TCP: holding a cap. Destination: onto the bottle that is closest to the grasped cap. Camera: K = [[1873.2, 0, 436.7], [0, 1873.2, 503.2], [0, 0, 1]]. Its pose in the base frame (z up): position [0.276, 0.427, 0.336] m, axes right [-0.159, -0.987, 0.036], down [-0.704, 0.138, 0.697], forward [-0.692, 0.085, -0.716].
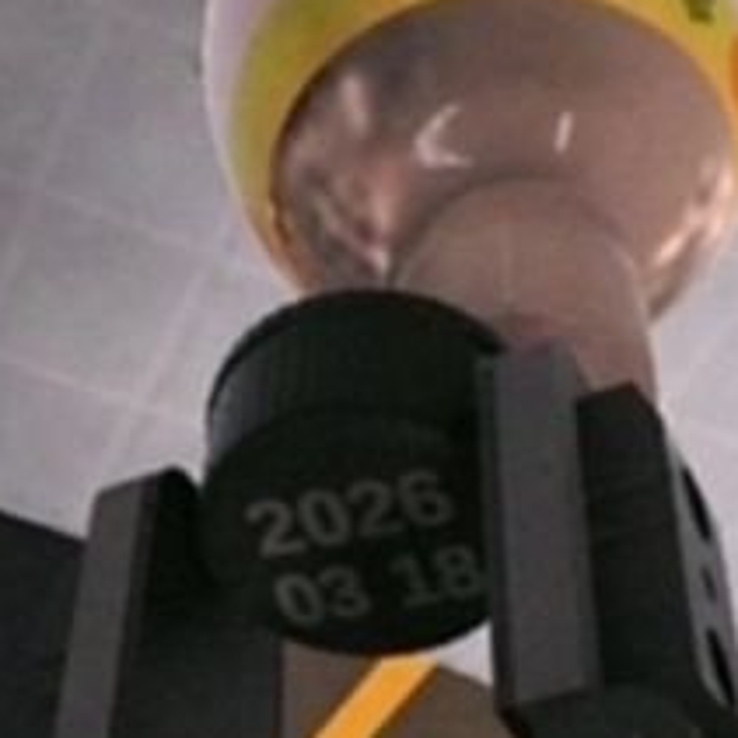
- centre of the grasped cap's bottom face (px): [376, 425]
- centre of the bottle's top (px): [527, 414]
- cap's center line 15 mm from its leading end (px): [364, 535]
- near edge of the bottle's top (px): [524, 310]
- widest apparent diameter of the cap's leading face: 337 px
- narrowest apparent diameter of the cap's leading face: 263 px
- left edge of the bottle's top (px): [394, 423]
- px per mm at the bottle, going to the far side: 7.9
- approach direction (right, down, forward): [-0.04, -0.70, 0.72]
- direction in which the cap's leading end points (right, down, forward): [0.04, -0.65, 0.75]
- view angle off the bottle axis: 41.7°
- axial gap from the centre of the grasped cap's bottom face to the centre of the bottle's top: 6 mm
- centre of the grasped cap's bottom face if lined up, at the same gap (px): [531, 455]
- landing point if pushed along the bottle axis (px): [375, 384]

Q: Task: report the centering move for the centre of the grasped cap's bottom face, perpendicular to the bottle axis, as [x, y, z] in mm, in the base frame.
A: [-6.4, -13.4, 0.0]

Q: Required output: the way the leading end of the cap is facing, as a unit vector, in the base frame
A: [-0.07, -0.07, -1.00]

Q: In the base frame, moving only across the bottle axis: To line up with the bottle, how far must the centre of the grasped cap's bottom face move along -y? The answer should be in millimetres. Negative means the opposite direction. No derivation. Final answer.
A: +13

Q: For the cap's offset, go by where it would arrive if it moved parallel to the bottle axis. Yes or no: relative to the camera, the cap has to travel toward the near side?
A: No

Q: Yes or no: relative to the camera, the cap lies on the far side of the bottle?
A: No

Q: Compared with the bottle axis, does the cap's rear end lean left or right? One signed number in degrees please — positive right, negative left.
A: -4.3

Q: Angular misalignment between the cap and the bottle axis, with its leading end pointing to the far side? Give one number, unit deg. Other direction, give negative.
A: +3.5

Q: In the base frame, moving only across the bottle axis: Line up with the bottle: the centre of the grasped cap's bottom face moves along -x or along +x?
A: -x
